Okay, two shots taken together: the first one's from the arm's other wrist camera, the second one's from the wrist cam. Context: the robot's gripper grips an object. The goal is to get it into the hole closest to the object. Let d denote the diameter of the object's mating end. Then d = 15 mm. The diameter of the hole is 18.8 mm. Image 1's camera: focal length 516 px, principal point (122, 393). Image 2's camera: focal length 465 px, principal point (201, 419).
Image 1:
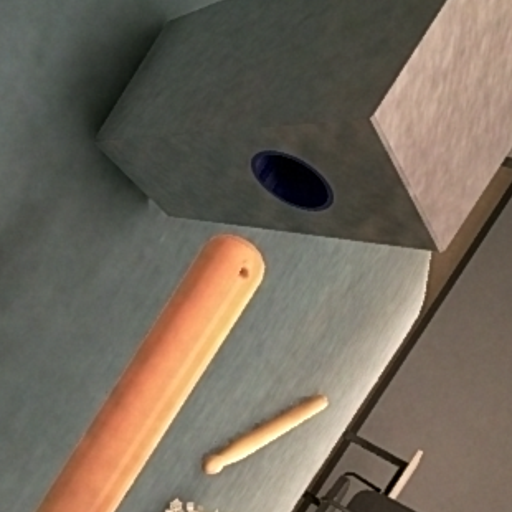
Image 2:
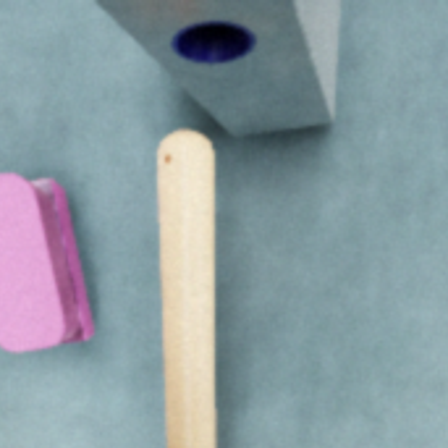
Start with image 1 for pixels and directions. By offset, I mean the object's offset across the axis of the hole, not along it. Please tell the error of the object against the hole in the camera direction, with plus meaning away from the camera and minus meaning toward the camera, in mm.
-7.9 mm
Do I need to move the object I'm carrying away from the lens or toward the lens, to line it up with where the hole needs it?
I need to move it away from the lens.
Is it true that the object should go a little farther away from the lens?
Yes
